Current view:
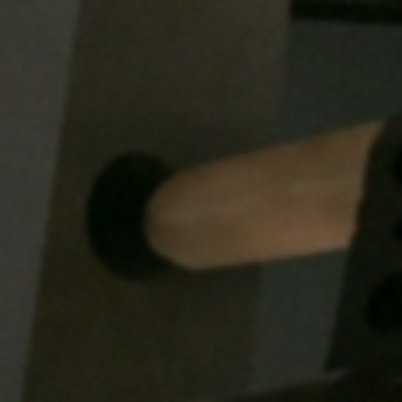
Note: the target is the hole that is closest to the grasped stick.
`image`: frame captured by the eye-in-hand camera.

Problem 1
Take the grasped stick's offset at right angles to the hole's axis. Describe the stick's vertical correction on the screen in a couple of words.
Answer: Move it up
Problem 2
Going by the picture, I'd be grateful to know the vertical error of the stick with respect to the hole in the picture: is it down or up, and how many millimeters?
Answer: Down, 1 mm
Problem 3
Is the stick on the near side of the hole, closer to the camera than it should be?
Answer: No
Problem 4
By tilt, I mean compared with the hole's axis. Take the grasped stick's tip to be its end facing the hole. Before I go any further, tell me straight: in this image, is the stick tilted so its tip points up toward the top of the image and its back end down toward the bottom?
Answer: No
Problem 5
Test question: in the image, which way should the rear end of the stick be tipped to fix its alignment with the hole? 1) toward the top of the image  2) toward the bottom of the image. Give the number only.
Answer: 2
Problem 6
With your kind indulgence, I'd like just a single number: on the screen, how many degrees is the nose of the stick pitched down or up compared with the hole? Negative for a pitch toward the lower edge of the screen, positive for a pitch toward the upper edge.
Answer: -5°
